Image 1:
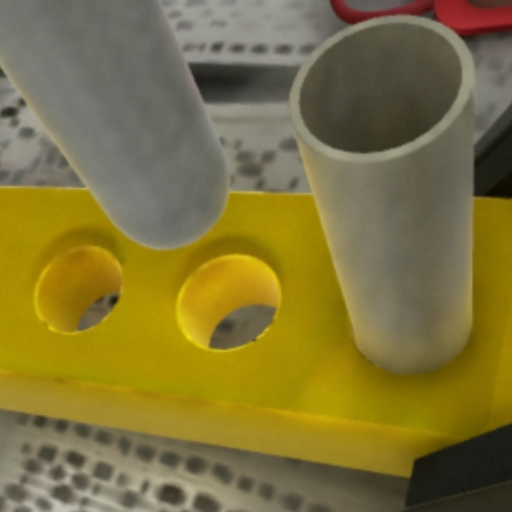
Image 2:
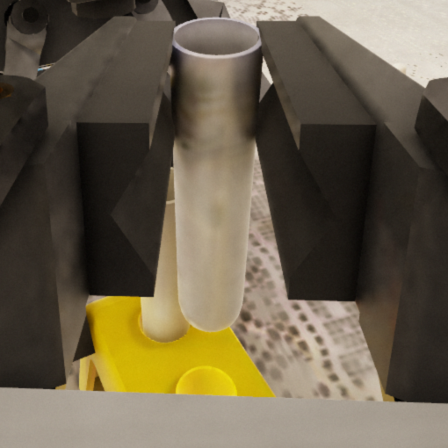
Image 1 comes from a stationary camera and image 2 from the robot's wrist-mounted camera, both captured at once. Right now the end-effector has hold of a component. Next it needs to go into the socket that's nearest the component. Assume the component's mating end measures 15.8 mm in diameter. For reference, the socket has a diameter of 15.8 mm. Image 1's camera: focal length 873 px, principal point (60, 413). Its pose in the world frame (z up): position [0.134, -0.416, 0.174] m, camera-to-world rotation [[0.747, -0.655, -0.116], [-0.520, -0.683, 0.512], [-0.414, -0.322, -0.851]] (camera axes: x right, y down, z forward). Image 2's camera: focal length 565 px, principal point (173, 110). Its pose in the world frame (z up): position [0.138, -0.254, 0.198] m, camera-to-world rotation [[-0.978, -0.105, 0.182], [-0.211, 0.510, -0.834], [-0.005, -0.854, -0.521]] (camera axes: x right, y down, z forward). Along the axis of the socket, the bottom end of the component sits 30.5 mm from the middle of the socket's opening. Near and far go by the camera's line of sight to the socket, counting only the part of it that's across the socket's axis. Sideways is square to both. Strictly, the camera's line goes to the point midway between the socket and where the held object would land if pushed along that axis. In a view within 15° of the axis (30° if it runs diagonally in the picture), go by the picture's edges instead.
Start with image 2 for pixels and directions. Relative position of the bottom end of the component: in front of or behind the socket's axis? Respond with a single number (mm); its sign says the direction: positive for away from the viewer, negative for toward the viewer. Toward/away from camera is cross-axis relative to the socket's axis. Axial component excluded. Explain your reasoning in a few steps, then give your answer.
Image 2: bottom at (210, 312), socket at (206, 393)
Image 1: bottom at (179, 209), socket at (227, 302)
Let g be the gap along the axis, d the offset away from image 2's camera, and s the offset to the right in image 2
s ≈ 0.1 mm
In image 2 it looks 18.2 mm out along the axis: 0.53 g + 0.85 d = 18.2
In image 1 it looks 13.3 mm out along the axis: 0.5 g - 0.82 d - 0.29 s = 13.3
Solving: g = 30.5 mm, d = 2.4 mm
=> 2.4
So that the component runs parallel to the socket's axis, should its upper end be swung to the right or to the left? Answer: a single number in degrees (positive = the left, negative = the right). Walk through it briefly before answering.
Bottom at (210, 312)
50 mm back along its center line: (214, 153)
If it were straight, that would be at (217, 149)
The difference has a component of 3.2 px to the left
At about 4.93 px/mm, that's 3.2 / 4.93 = 0.6 mm
Its upper end leans asin(0.6 / 50) = 1° that way, so its bottom points to the right
=> -1
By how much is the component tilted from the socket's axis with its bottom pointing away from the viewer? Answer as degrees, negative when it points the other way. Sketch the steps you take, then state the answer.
If it were straight, the component would be seen about 39° from end-on
It's seen about 38° from end-on
Its upper end leans 39 - 38 = 1° toward the viewer, so its bottom points away from the viewer
=> 1
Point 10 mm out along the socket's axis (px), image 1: (210, 273)
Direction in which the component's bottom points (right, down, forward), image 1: [0.42, 0.35, 0.84]
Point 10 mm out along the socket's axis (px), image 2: (207, 371)
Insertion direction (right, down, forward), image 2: [0.01, 0.85, 0.52]
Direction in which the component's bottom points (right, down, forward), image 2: [0.02, 0.84, 0.54]
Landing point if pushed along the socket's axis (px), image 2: (207, 386)
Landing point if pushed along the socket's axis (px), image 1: (237, 310)
